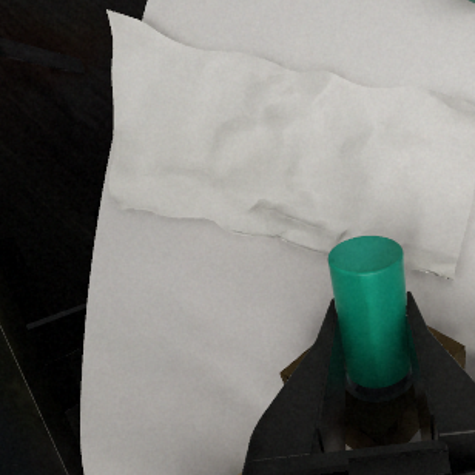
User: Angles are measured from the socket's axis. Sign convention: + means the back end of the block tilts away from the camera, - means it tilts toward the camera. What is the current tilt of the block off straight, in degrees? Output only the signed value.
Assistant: +8

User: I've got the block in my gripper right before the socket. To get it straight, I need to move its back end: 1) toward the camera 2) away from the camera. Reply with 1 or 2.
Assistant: 1
